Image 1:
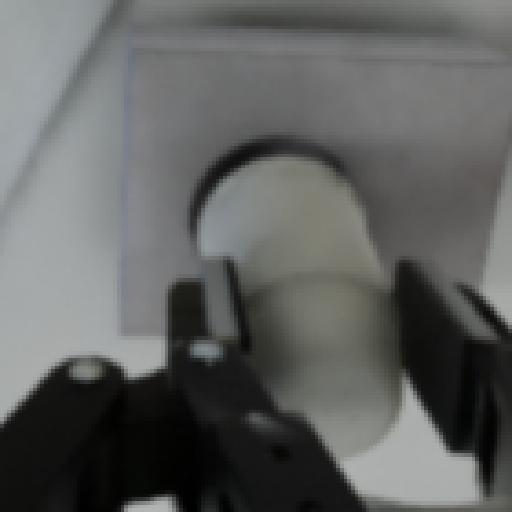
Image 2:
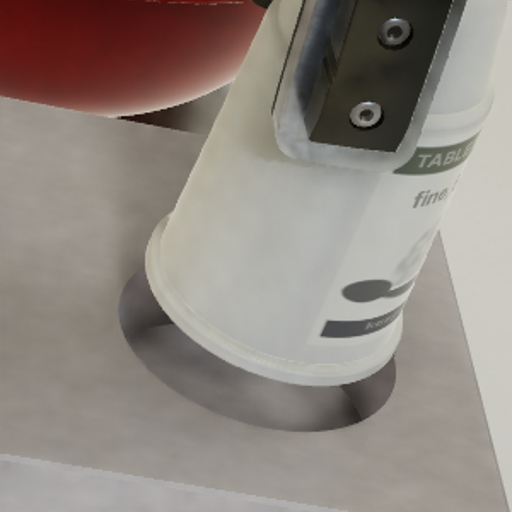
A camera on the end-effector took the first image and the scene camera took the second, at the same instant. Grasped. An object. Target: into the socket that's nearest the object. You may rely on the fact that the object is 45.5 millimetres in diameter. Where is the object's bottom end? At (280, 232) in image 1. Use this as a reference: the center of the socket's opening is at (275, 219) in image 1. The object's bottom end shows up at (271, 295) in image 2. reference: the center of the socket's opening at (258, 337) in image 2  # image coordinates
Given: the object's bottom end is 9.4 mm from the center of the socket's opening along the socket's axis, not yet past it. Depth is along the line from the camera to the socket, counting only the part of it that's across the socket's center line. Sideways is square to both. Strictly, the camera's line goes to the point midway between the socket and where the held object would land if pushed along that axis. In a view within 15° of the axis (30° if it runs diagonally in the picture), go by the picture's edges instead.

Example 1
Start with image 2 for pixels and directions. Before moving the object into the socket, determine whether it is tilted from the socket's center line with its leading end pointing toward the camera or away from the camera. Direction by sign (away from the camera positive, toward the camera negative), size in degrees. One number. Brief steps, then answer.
Leading end at (271, 295)
20 mm back along its center line: (311, 205)
If it were straight, that would be at (304, 200)
The difference has a component of 2.0 px toward the camera
At about 3.13 px/mm, that's 2.0 / 3.13 = 0.6 mm
Its tail end leans asin(0.6 / 20) = 2° that way, so its leading end points away from the camera
Final answer: 2

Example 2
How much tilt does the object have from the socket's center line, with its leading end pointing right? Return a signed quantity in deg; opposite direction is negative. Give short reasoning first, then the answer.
Leading end at (271, 295)
20 mm back along its center line: (311, 205)
If it were straight, that would be at (304, 200)
The difference has a component of 8.3 px right
At about 6.07 px/mm, that's 8.3 / 6.07 = 1.4 mm
Its tail end leans asin(1.4 / 20) = 4° that way, so its leading end points left
Final answer: -4

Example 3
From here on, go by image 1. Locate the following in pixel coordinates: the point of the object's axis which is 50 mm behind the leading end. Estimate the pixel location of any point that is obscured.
(315, 342)

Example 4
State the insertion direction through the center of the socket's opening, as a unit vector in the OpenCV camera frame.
[-0.04, -0.31, 0.95]

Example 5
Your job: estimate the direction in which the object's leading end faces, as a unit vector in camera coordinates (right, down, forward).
[0.02, -0.37, 0.93]

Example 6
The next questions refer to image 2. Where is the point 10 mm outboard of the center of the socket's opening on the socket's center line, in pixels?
(273, 291)

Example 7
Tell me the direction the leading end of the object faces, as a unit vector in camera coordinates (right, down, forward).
[-0.29, 0.76, 0.58]

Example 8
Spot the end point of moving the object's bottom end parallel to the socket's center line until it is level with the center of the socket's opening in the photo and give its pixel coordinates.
(256, 338)

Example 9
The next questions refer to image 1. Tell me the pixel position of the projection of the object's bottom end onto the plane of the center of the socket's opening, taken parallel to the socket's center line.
(274, 218)
